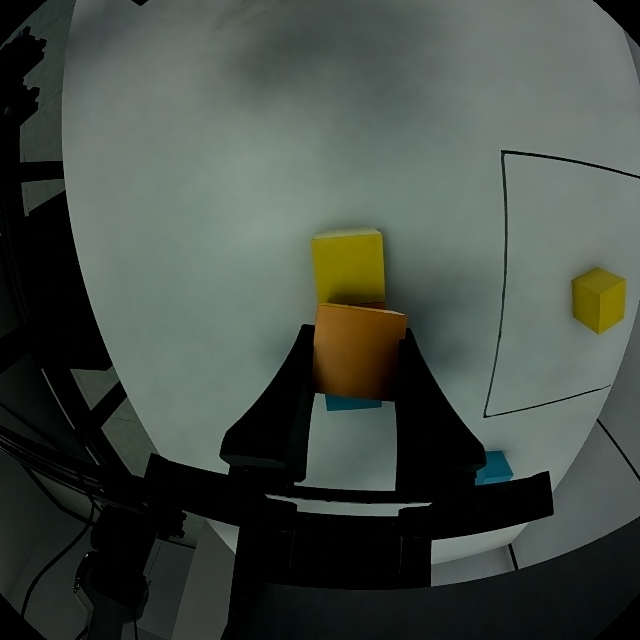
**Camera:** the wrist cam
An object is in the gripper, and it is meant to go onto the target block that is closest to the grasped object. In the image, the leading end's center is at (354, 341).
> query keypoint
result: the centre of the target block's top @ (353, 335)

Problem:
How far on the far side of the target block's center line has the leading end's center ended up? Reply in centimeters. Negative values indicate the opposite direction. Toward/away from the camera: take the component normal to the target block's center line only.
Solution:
-0.26

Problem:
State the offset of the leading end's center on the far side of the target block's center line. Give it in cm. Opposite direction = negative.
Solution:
-0.26

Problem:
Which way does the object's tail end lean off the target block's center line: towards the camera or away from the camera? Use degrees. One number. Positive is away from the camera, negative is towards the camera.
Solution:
-19

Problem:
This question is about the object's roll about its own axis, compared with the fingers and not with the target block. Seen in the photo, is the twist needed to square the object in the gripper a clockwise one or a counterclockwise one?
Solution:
It's a counterclockwise twist.

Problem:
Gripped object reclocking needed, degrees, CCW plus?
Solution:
+5°

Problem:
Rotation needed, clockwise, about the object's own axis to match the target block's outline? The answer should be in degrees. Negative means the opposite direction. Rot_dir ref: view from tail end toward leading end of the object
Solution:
-12

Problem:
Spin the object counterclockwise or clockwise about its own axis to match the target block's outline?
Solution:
counterclockwise
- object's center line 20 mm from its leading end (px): (355, 347)
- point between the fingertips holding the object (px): (357, 335)
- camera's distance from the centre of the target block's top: 18.0 cm
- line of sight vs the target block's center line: 27 degrees
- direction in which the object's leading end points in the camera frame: [0.08, -0.08, 0.99]
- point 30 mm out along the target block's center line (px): (356, 360)
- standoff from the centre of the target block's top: 1.28 cm
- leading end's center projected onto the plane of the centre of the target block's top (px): (353, 331)
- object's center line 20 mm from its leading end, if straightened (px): (356, 359)
